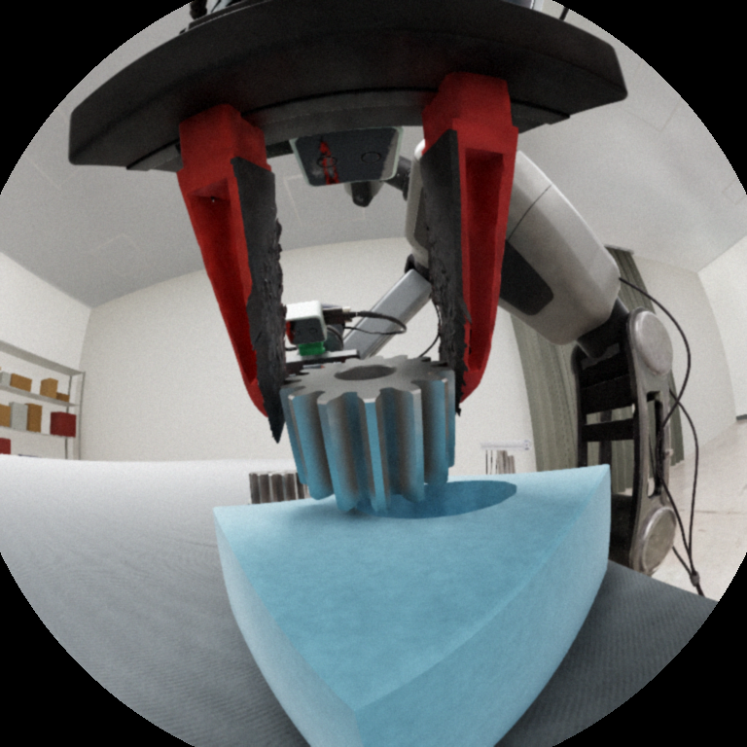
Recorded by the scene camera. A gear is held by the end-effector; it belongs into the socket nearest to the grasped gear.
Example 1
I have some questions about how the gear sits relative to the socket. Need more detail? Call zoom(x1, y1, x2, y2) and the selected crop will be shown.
zoom(200, 300, 600, 700)
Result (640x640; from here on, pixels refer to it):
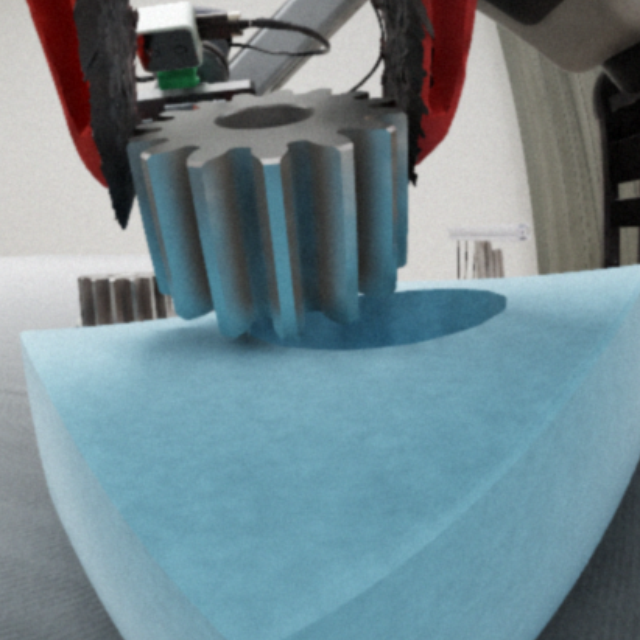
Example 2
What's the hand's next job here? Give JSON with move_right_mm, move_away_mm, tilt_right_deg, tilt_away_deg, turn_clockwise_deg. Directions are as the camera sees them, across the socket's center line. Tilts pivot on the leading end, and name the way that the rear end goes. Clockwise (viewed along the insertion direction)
{"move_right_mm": 15.6, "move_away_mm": 0.0, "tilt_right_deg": -1, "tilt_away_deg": 28, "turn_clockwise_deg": 0}
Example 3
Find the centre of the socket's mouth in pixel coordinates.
(377, 313)
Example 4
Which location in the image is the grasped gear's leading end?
(281, 260)
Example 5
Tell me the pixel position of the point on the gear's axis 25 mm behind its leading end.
(265, 119)
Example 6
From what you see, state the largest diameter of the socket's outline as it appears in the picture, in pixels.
260 px
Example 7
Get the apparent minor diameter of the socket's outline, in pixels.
54 px
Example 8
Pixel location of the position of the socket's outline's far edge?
(366, 294)
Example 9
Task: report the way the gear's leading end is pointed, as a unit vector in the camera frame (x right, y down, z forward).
[0.10, 0.97, 0.24]
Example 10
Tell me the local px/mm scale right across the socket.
5.8
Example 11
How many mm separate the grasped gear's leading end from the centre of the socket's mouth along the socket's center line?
11 mm
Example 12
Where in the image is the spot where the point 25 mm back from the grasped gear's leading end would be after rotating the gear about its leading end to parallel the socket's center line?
(268, 118)
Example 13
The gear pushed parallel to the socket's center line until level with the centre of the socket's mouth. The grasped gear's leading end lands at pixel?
(286, 322)
